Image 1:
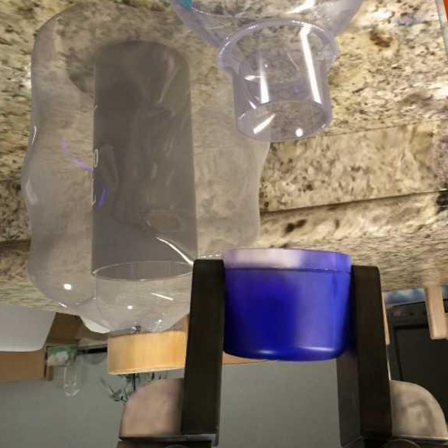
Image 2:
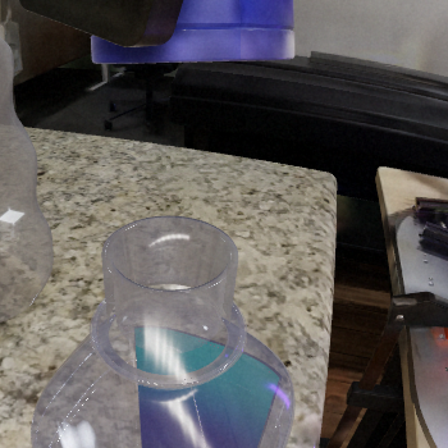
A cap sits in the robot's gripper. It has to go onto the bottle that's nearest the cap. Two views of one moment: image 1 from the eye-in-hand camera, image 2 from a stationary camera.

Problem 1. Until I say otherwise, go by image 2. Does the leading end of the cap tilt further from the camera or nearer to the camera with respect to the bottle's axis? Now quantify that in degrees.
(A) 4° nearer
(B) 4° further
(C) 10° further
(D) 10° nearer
D

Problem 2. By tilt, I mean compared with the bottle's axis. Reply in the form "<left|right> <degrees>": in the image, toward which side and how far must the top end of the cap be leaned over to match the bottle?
right 4

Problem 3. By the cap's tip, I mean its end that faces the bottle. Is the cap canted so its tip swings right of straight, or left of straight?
Right

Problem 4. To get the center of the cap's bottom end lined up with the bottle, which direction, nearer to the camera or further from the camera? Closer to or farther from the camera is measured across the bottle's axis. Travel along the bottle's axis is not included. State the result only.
Nearer

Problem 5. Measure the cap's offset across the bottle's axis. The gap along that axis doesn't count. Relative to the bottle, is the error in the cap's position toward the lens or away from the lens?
Away from the lens
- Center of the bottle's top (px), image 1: [284, 122]
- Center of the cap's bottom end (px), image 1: [285, 253]
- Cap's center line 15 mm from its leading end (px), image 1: [283, 318]
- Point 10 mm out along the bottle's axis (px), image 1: [288, 157]
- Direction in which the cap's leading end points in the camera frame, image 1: [0.03, -0.98, 0.18]
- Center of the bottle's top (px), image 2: [170, 251]
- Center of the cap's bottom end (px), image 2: [193, 57]
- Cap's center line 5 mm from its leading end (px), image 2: [192, 25]
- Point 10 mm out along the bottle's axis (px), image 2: [171, 204]
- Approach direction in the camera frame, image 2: [-0.04, 0.84, 0.54]
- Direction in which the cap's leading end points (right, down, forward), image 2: [0.03, 0.92, 0.39]
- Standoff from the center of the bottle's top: 35.0 mm
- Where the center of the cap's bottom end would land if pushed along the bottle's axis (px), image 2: [184, 245]
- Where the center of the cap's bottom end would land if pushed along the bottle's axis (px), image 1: [273, 120]
